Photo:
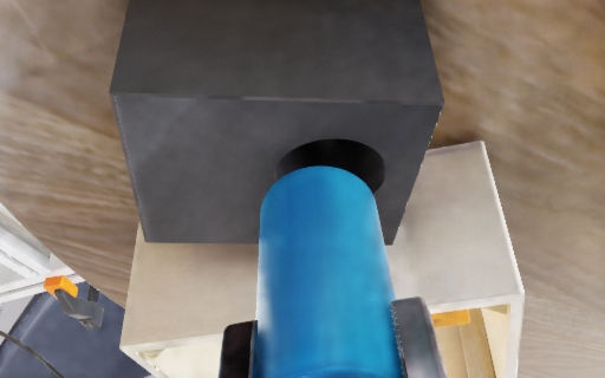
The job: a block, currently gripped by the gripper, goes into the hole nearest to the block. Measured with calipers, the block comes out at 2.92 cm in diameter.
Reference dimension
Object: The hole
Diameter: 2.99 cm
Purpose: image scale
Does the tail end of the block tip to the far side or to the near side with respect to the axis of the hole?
near side
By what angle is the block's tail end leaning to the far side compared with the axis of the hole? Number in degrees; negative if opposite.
-17.8
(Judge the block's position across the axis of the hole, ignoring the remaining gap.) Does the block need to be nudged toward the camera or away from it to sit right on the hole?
Away from it
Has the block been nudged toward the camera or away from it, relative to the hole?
Toward it
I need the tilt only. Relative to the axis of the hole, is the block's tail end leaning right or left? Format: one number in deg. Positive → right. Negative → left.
1.0
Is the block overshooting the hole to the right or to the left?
left
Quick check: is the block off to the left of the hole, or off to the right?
It's off to the left.
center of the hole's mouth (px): (330, 175)
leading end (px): (318, 213)
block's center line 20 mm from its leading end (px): (322, 267)
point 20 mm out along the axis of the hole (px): (335, 239)
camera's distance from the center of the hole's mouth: 16.5 cm
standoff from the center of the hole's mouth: 0.0130 m
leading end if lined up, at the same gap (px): (333, 216)
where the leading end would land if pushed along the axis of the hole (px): (316, 172)
